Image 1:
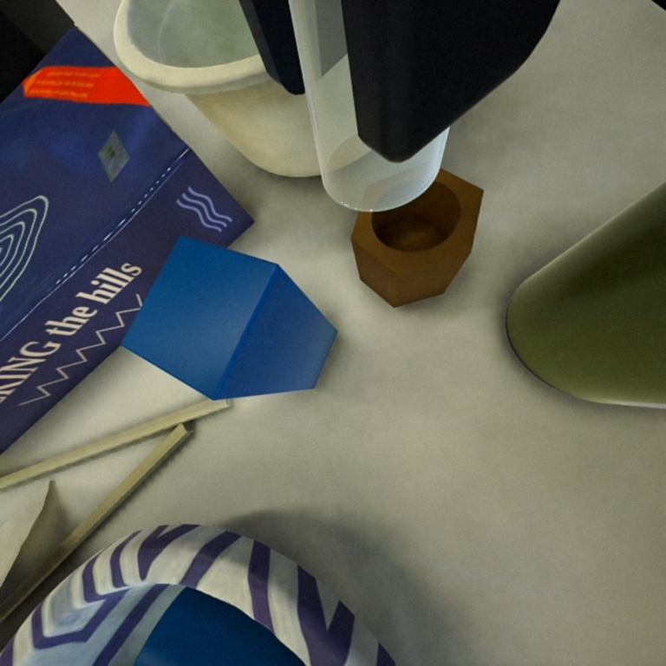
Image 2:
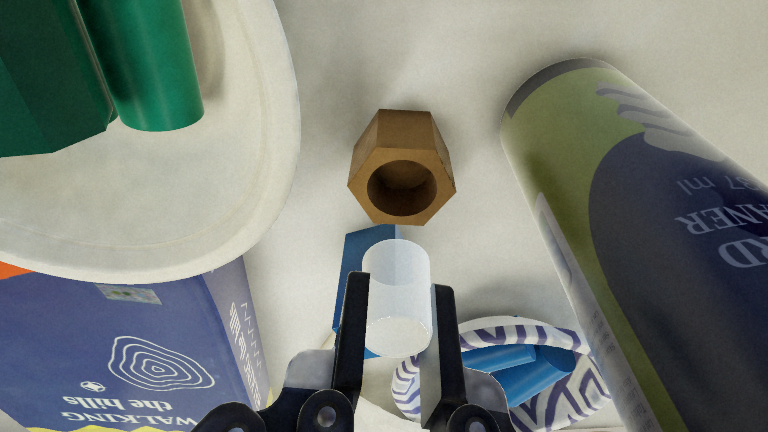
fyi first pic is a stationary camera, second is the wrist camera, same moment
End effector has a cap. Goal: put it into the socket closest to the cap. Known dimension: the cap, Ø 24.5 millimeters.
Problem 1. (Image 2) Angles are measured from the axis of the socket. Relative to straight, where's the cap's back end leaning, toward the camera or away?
It's leaning toward the camera.

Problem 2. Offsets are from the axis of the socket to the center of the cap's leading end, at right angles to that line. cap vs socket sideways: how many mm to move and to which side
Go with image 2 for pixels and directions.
2 mm, right

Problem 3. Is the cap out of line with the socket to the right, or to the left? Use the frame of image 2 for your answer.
left

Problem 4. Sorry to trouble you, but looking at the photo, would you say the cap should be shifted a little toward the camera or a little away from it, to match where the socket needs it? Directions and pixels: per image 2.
toward
